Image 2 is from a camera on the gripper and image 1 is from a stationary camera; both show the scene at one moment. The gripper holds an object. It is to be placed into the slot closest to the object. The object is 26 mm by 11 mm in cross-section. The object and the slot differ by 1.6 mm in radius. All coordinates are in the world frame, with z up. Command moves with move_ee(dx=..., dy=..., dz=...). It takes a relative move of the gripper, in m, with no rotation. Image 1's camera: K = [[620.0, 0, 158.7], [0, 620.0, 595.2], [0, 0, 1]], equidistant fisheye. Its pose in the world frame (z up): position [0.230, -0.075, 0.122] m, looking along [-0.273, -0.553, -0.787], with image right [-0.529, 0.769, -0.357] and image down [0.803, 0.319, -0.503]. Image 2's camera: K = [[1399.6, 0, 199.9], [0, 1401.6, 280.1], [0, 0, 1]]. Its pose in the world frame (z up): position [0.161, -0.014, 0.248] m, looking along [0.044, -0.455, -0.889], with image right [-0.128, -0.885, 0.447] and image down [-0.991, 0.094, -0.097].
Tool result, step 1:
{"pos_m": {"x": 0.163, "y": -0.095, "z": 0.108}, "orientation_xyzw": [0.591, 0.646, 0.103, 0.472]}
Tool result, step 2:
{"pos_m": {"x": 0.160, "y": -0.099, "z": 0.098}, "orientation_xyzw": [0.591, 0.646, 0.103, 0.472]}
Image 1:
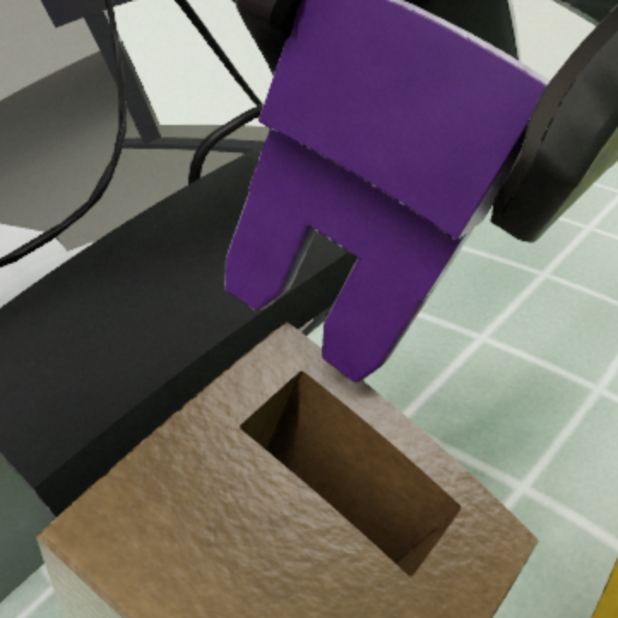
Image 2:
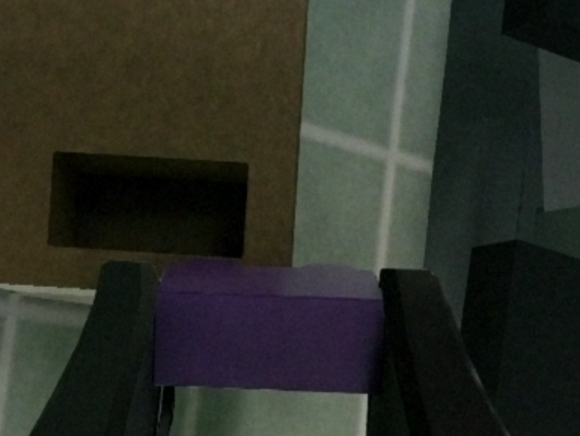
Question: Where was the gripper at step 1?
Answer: {"x": 0.163, "y": -0.095, "z": 0.108}
